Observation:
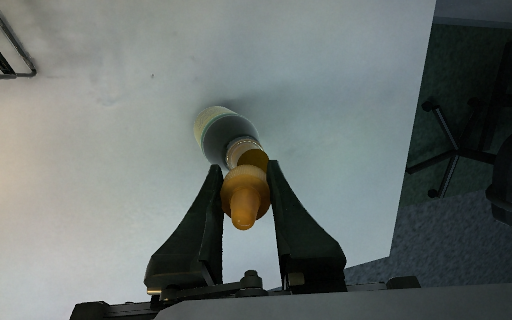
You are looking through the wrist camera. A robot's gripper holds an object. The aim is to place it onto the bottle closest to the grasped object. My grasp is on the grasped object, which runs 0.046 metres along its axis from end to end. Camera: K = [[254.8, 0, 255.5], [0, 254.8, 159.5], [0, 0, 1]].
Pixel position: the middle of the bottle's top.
[253, 165]
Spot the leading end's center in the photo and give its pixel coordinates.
[246, 187]
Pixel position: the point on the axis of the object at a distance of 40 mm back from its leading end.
[243, 217]
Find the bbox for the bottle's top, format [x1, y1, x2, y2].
[236, 148, 270, 182]
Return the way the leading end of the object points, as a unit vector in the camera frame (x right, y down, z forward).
[0.00, -0.26, 0.97]
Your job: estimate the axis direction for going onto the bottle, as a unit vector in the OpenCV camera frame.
[-0.32, -0.29, 0.90]
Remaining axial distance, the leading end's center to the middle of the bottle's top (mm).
20.1 mm
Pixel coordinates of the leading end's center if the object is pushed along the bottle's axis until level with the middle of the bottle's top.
[238, 176]
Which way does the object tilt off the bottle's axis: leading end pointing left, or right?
Right
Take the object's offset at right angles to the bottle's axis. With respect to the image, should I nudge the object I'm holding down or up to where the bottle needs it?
up
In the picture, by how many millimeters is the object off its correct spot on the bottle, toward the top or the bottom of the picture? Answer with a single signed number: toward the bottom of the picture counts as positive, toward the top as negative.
+6.9 mm
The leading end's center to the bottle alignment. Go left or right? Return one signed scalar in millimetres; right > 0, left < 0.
11.4
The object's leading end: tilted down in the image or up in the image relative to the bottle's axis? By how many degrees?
Down, 3 degrees
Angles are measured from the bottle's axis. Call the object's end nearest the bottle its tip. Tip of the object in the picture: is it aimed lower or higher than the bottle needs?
lower
